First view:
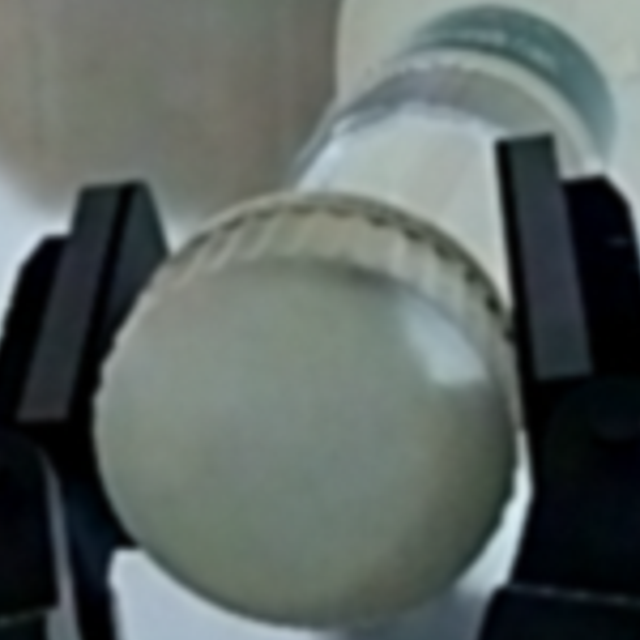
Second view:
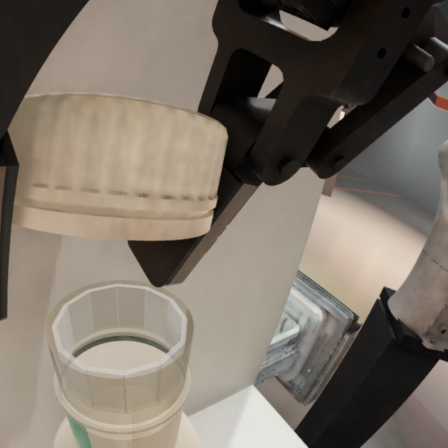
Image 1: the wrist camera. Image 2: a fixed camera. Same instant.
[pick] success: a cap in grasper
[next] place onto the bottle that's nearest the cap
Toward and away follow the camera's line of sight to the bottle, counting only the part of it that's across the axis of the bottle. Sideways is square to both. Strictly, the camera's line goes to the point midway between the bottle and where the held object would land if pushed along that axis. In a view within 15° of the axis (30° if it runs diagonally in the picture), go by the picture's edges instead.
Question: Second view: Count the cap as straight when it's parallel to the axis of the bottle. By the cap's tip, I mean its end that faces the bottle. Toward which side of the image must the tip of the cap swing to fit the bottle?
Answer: Right
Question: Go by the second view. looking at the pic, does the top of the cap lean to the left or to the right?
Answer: right
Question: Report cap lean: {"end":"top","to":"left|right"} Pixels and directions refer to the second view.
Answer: {"end":"top","to":"right"}
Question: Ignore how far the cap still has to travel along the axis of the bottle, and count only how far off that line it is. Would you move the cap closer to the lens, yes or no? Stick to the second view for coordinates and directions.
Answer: No
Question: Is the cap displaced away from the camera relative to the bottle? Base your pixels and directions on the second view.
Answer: No
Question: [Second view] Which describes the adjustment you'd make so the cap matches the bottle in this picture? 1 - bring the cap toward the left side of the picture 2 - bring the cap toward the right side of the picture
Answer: 2
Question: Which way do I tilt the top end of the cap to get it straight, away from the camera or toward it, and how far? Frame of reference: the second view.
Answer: Toward the camera, 7.2 degrees
